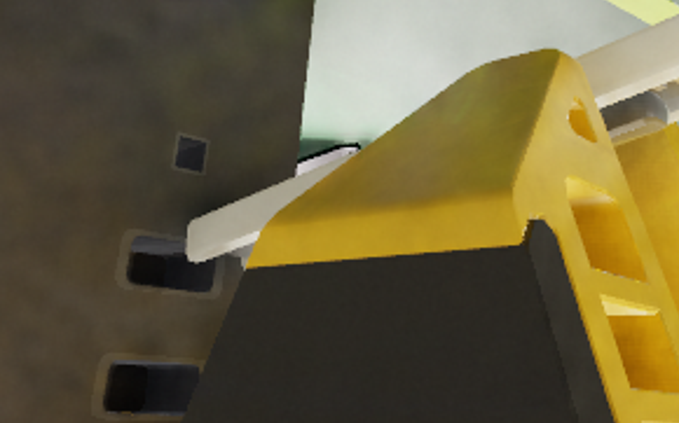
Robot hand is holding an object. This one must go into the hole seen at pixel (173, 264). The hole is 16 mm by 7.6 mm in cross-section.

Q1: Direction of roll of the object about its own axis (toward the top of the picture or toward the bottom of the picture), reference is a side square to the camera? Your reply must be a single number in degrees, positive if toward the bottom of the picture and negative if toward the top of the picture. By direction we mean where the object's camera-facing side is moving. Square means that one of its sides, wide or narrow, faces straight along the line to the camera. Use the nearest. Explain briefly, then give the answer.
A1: Across its leading end, its midline runs from [219, 269] to [220, 228]
Square to the camera, that would run from [226, 268] to [213, 229]
So it's rolled about 26° toward the top of the picture
=> -26
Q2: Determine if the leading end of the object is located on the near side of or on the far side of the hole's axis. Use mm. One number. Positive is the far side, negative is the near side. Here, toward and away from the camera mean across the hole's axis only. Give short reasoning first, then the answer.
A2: Leading end at [220, 248], hole at [173, 264]
Gap along the axis ≈ 2.1 mm
Pushed straight in, it lands at [213, 249]
Its miss has a component of 41.2 px to the far side
Scale that way ≈ 5.29 px/mm
Offset = 41.2 / 5.29 = 7.8 mm
=> +7.8
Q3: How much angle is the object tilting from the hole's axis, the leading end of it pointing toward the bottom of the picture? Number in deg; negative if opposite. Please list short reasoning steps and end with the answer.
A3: Leading end at [220, 248]
50 mm back along its center line: [445, 160]
If it were straight, that would be at [425, 215]
The difference has a component of 51.8 px toward the top of the picture
At about 7.31 px/mm, that's 51.8 / 7.31 = 7.1 mm
Its rear end leans asin(7.1 / 50) = 8° that way, so its leading end points toward the bottom of the picture
=> +8
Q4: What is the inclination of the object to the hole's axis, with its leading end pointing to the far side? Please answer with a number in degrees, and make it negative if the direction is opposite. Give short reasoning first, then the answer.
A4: If it were straight, the object would be seen about 33° from end-on
It's seen about 41° from end-on
Its rear end leans 41 - 33 = 8° to the far side, so its leading end points to the near side
=> -8
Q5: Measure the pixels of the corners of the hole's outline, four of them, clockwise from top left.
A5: [133, 233], [218, 248], [211, 294], [124, 282]
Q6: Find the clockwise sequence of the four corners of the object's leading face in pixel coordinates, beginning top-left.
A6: [184, 220], [255, 236], [254, 276], [181, 262]
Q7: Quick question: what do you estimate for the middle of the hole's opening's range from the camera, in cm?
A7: 16.3 cm
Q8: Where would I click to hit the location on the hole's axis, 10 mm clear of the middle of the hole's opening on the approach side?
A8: [206, 259]
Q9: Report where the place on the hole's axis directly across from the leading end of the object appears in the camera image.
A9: [179, 263]
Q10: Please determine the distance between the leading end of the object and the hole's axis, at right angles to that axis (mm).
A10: 7.9 mm
